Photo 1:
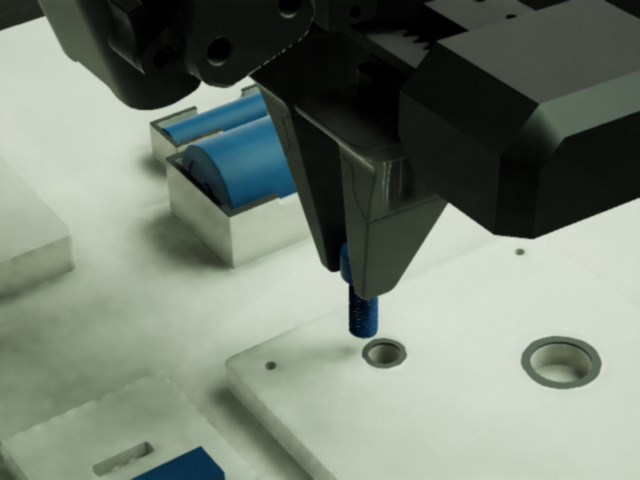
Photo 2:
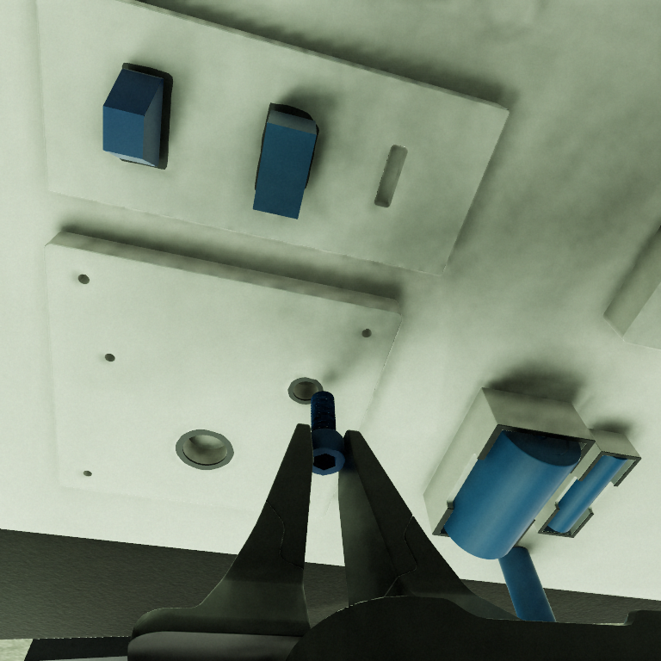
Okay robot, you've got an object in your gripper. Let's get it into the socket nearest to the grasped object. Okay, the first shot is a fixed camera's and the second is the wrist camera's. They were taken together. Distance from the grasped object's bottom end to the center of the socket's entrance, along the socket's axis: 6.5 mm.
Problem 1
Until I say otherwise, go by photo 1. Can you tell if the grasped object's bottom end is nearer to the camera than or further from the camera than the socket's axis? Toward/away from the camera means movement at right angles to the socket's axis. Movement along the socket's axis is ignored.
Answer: Further
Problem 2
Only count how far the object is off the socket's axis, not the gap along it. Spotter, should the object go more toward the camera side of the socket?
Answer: Yes
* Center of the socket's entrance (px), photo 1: (384, 353)
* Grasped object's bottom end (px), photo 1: (363, 330)
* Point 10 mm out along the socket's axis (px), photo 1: (384, 325)
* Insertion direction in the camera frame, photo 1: [0.02, 0.80, 0.60]
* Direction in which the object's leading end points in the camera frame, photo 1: [0.01, 0.80, 0.59]
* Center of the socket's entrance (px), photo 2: (305, 391)
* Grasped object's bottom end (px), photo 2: (322, 398)
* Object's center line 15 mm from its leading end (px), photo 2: (323, 430)
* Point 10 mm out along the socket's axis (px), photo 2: (305, 410)
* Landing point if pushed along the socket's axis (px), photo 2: (322, 386)
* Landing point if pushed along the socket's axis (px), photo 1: (363, 347)
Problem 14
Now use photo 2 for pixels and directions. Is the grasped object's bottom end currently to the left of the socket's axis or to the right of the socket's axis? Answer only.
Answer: Right
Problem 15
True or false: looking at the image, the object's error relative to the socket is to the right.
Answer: True
